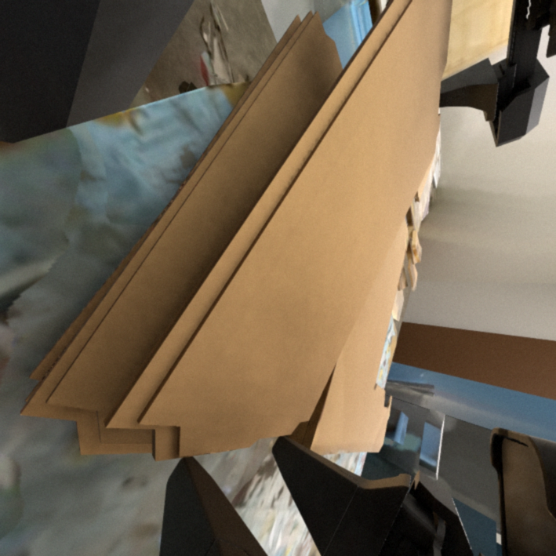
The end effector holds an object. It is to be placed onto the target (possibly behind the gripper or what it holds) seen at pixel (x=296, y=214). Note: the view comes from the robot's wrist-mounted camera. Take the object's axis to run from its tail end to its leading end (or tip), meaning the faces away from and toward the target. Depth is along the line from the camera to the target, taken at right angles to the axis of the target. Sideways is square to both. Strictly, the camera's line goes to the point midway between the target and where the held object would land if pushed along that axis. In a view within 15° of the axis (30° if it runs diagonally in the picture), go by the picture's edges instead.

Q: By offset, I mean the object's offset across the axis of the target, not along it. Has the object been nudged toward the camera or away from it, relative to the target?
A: Away from it
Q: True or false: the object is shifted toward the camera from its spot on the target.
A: False
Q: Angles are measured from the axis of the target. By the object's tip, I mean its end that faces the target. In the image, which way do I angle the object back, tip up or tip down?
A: Tip down
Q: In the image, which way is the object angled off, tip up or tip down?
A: Tip up
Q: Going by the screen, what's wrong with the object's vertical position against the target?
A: It's low
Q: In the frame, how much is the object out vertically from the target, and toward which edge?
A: 3 mm, toward the bottom edge
